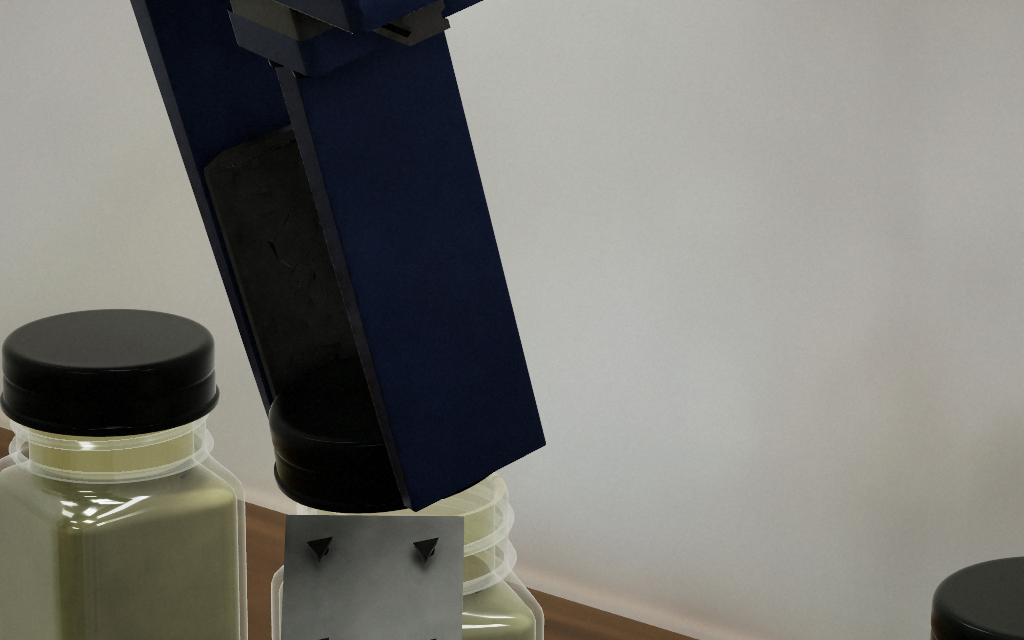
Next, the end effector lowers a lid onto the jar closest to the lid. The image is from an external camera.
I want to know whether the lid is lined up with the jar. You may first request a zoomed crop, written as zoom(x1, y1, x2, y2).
zoom(160, 260, 540, 640)
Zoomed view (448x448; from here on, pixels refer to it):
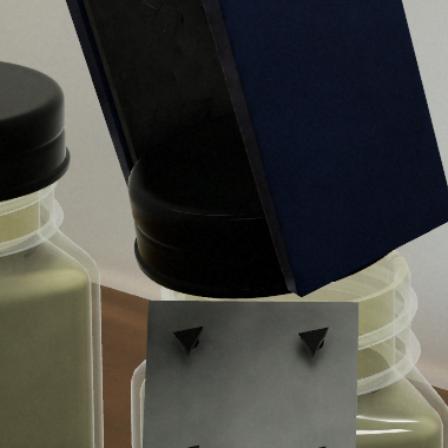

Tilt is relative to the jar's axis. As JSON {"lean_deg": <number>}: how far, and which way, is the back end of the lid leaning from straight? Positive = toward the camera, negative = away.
{"lean_deg": 6}

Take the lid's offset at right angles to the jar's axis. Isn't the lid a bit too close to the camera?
No

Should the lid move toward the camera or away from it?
toward

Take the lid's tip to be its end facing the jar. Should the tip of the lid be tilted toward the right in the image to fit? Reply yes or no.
no

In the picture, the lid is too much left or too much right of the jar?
Too much left

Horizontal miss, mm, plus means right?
-2 mm
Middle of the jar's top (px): [289, 268]
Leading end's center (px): [274, 235]
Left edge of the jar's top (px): [166, 269]
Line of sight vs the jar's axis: 70 degrees
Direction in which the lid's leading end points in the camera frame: [0.14, 0.91, 0.39]
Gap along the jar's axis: 0.004 m
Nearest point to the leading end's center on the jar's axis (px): [288, 241]
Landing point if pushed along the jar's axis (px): [274, 262]
